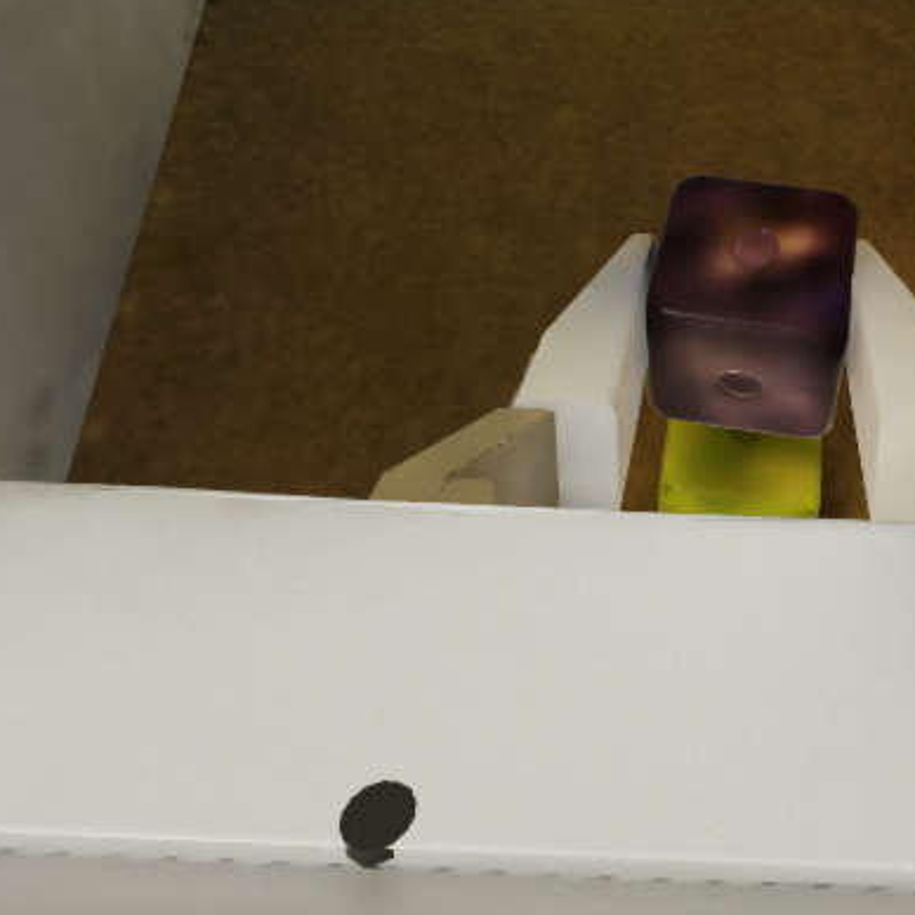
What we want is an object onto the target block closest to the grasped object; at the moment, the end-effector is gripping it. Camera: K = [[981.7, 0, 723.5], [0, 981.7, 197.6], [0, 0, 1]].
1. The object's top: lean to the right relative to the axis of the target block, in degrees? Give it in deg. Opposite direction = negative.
-1
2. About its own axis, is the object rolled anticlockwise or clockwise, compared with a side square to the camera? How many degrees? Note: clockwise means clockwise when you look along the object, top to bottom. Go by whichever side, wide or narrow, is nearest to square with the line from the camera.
5° clockwise
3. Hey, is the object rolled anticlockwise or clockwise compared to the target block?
Clockwise
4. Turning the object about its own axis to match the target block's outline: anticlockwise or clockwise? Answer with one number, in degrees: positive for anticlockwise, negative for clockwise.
4
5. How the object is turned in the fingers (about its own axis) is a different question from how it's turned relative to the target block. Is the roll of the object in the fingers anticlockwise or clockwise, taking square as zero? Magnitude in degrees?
7° clockwise
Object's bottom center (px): [749, 357]
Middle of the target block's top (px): [743, 426]
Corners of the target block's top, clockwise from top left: [679, 355], [819, 368], [816, 503], [660, 488]
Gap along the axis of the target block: 28 mm
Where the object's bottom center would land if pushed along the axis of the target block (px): [742, 425]
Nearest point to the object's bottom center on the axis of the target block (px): [750, 358]
